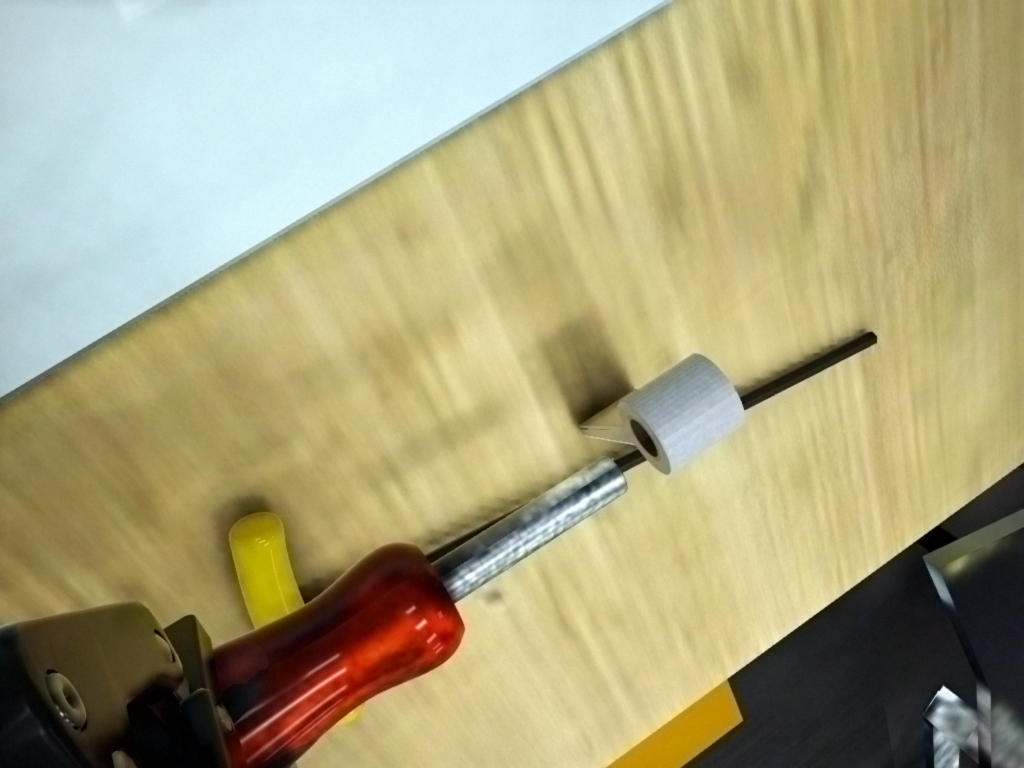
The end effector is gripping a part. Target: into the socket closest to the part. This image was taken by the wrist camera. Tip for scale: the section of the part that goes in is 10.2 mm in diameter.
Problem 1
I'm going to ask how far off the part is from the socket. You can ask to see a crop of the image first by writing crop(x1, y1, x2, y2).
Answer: crop(460, 330, 730, 600)
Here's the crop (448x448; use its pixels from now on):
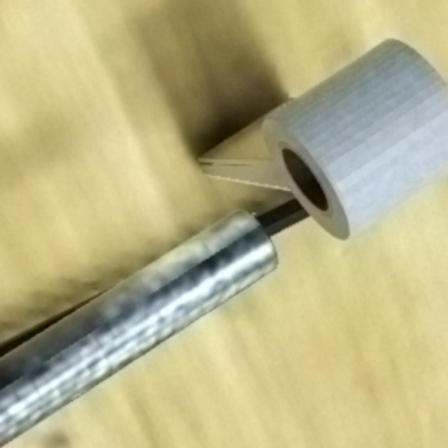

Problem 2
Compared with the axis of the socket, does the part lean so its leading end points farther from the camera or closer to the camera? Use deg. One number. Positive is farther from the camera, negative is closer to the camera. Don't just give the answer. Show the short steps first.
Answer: If it were straight, the part would be seen about 78° from end-on
It's seen about 70° from end-on
Its rear end leans 78 - 70 = 8° closer to the camera, so its leading end points farther from the camera
Final answer: 8

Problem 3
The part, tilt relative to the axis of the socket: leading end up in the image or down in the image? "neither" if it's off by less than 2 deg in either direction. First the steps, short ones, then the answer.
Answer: Leading end at [257, 238]
30 mm back along its center line: [85, 347]
If it were straight, that would be at [84, 353]
The difference has a component of 4.9 px up in the image
At about 7.22 px/mm, that's 4.9 / 7.22 = 0.7 mm
Its rear end leans asin(0.7 / 30) = 1° that way, so its leading end points down in the image
Final answer: neither

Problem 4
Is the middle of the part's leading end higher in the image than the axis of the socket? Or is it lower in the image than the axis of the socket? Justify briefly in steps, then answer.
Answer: Leading end at [257, 238], socket at [304, 179]
Gap along the axis ≈ 10.9 mm
Pushed straight in, it lands at [317, 197]
Its miss has a component of 22.4 px down in the image
Scale that way ≈ 6.89 px/mm
Offset = 22.4 / 6.89 = 3.3 mm
Final answer: Lower
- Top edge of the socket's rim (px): [283, 148]
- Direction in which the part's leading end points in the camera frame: [0.83, -0.47, 0.29]
